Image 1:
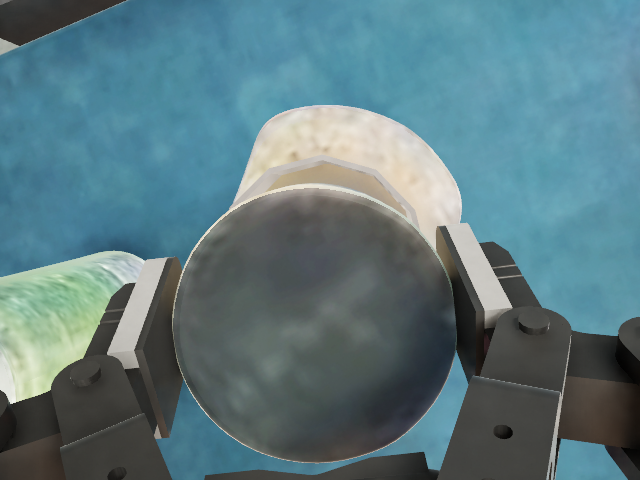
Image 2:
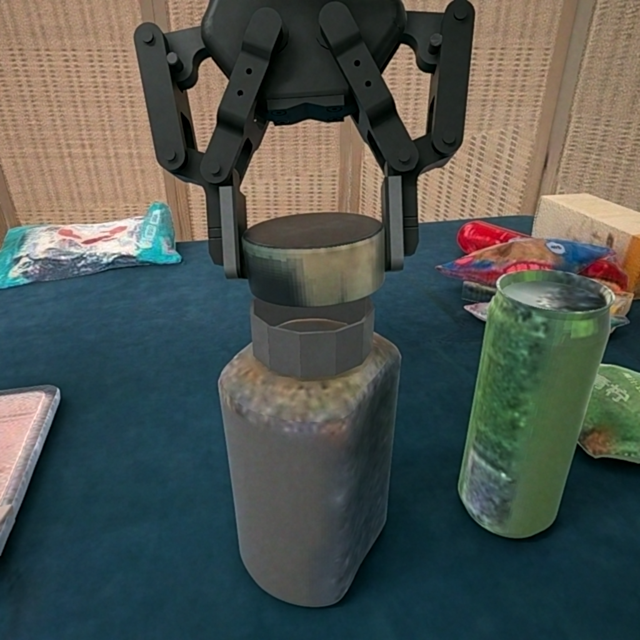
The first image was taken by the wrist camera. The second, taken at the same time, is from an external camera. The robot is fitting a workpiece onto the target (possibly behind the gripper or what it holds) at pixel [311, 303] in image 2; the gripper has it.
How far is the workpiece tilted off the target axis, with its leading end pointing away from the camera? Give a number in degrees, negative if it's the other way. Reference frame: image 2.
-2.7
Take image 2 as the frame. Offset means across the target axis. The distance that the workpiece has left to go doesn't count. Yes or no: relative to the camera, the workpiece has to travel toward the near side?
Yes
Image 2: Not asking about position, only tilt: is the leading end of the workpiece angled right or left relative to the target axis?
right
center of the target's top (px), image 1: (320, 261)
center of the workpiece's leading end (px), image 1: (315, 304)
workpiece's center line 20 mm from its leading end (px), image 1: (314, 324)
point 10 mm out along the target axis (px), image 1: (317, 266)
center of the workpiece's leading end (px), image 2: (316, 280)
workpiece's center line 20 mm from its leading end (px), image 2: (313, 237)
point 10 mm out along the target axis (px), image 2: (311, 283)
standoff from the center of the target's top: 6.9 mm
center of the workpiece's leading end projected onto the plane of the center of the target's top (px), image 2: (317, 294)
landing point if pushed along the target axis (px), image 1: (317, 299)
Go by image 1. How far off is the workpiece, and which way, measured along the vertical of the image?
10.0 mm toward the bottom
